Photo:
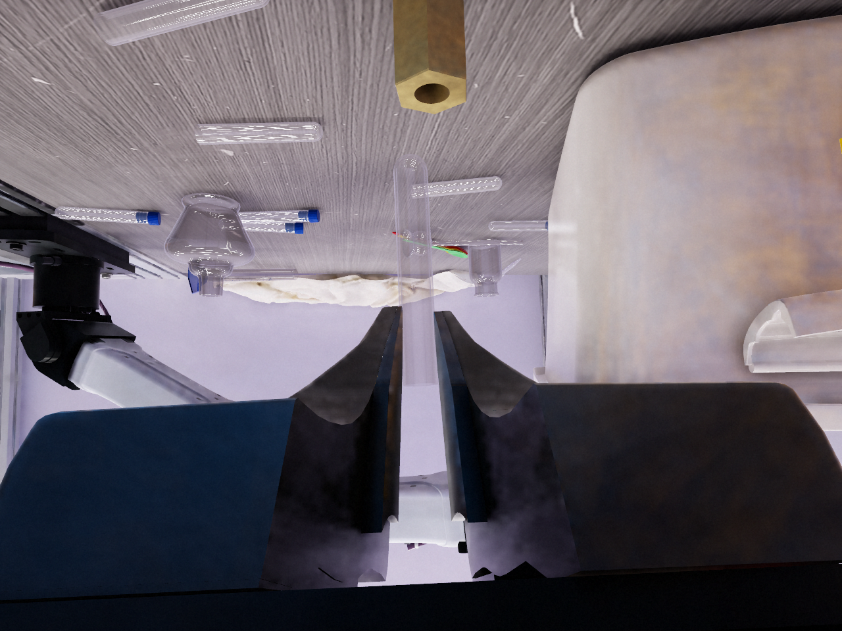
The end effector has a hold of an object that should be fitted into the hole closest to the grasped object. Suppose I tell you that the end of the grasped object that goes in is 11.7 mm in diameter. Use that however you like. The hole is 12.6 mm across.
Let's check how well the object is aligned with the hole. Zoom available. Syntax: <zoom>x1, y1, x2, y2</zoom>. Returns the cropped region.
<zoom>240, 50, 500, 310</zoom>
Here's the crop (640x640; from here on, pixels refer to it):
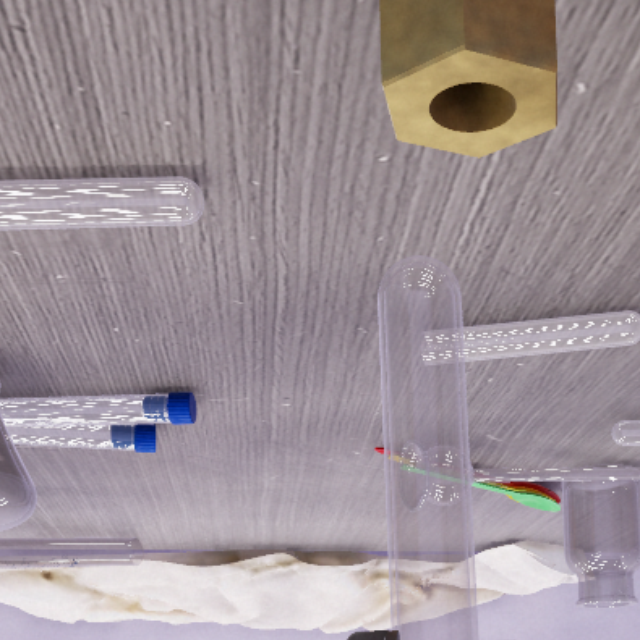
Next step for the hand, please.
Move the object 8.4 mm to the right and 3.8 mm away from the viewer. Then guide it straight in.
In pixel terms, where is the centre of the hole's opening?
(472, 108)
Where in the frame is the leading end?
(417, 259)
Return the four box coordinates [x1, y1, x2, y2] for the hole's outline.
[429, 82, 516, 132]
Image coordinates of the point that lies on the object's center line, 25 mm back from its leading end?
(425, 434)
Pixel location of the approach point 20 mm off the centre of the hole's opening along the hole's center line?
(477, 242)
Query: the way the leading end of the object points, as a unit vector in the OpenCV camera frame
[-0.05, -1.00, 0.07]
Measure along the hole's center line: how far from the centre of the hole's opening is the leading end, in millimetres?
23.9 mm
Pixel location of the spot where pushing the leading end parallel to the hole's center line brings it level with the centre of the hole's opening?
(413, 95)
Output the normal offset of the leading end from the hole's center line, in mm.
9.3
